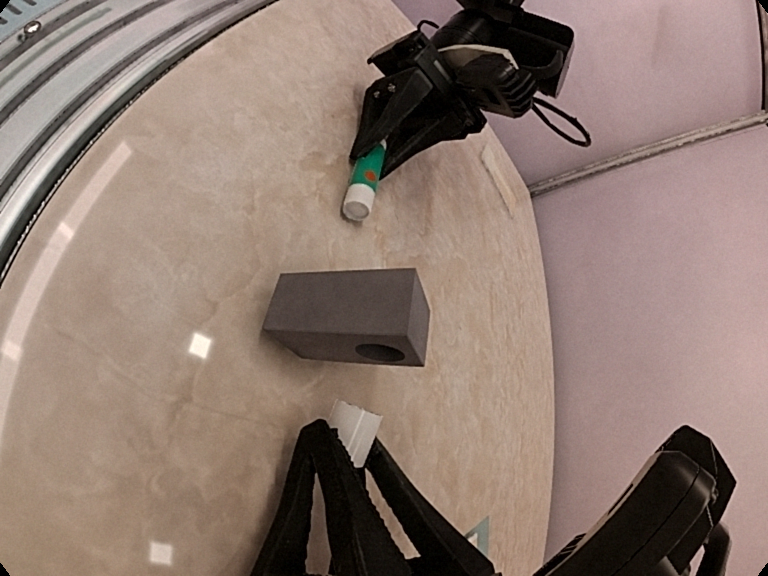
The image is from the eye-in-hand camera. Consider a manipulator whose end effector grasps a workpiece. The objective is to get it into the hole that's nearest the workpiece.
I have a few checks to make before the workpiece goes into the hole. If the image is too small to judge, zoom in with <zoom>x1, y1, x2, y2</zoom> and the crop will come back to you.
<zoom>320, 310, 460, 450</zoom>
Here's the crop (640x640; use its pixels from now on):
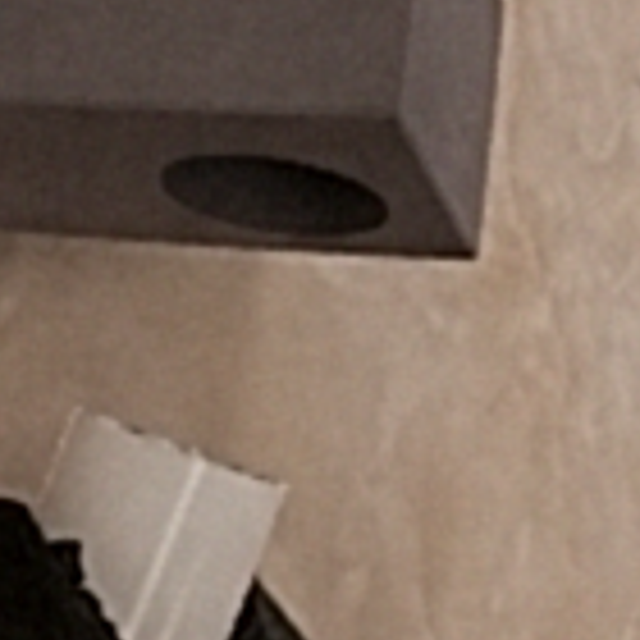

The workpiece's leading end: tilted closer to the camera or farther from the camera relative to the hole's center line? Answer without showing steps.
closer

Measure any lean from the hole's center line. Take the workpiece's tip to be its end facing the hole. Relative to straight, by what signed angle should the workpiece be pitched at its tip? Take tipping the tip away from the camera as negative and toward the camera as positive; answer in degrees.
-10.1°

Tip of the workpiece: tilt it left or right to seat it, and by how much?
Left by 10.8°

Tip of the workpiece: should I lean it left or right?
Left.

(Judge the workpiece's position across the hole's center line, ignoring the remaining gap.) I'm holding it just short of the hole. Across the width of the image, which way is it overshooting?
To the left.

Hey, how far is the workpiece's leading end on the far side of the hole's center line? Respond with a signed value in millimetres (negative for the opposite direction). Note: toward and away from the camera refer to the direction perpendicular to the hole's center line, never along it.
1.6

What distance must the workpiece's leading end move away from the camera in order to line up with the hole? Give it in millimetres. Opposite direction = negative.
-1.6

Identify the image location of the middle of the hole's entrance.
(273, 198)

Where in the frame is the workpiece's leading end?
(180, 448)

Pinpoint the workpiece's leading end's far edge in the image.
(185, 447)

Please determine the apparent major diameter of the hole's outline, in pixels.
233

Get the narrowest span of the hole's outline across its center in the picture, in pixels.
74

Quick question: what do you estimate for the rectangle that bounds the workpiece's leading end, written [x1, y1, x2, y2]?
[74, 407, 286, 487]

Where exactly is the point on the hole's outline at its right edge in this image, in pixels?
(389, 217)

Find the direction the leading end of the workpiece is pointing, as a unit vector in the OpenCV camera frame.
[0.34, -0.88, 0.34]

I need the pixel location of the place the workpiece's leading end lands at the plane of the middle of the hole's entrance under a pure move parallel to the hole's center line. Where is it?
(226, 195)

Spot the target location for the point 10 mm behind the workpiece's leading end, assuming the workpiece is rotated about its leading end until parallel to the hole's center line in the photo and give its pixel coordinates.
(160, 560)
